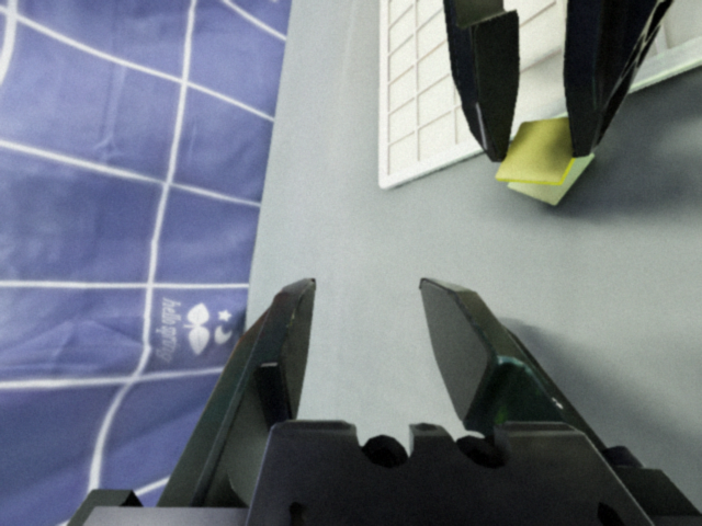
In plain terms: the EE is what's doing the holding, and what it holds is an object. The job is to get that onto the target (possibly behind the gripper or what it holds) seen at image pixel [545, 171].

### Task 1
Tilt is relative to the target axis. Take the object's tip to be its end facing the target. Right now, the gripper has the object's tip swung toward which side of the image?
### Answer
Right
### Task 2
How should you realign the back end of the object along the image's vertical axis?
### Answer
Tilt it down
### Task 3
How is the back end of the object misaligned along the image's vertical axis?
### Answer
Tilted up
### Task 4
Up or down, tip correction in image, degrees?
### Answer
Up 8°
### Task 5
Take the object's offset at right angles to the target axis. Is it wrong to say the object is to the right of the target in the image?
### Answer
No
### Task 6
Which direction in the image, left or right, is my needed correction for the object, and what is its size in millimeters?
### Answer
Left, 4.2 mm
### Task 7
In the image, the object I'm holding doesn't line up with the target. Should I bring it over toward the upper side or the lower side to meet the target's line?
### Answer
upper
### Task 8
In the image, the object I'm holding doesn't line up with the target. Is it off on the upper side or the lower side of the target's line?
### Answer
lower
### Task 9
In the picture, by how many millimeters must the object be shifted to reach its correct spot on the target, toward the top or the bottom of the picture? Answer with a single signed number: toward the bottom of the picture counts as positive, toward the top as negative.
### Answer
-5.5 mm
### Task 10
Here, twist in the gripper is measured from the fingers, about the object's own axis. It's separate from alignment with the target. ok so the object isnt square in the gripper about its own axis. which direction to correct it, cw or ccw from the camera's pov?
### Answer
ccw
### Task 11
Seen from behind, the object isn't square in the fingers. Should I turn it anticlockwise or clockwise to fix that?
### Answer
anticlockwise
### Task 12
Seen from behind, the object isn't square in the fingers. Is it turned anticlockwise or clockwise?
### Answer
clockwise
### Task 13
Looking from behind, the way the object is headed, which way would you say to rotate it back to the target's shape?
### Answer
Clockwise.
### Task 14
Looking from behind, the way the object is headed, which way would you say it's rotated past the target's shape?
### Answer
Counterclockwise.
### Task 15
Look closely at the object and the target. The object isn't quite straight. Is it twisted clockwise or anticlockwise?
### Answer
anticlockwise
